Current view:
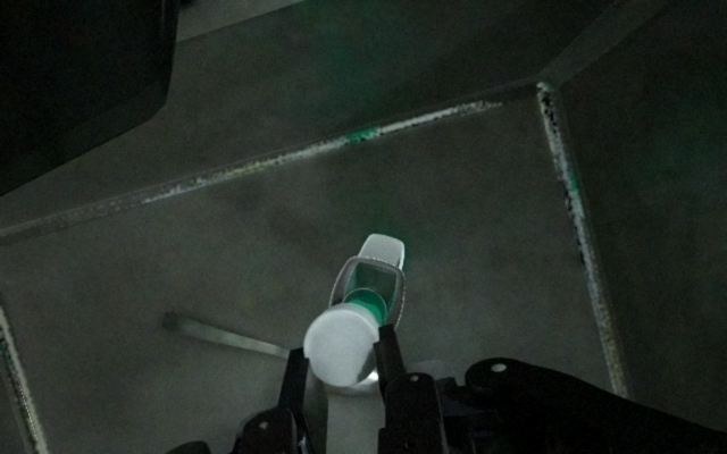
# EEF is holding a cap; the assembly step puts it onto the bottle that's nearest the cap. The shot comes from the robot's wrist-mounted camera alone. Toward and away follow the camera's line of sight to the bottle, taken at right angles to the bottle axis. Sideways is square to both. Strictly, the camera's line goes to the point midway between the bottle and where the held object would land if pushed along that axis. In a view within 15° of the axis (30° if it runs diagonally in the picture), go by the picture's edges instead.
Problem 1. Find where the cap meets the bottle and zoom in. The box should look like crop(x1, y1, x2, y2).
crop(290, 230, 460, 400)
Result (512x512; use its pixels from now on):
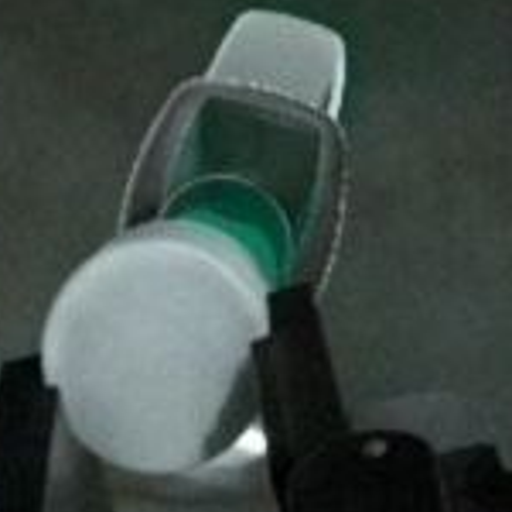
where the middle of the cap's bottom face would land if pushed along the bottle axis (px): [216, 221]
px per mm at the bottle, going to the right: 7.1
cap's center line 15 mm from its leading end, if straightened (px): [156, 371]
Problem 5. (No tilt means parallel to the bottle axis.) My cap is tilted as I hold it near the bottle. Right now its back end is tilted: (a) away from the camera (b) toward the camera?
b
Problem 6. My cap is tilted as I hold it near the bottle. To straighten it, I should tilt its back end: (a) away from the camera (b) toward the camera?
a
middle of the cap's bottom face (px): [174, 326]
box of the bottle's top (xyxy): [141, 201, 283, 343]
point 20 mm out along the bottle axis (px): [196, 314]
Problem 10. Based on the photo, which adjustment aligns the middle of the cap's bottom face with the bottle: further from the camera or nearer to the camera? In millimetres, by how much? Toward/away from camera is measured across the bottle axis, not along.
further, 7.0 mm
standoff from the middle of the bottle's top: 48.3 mm
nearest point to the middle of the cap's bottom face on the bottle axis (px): [168, 390]
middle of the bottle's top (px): [212, 272]
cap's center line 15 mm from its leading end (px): [158, 351]
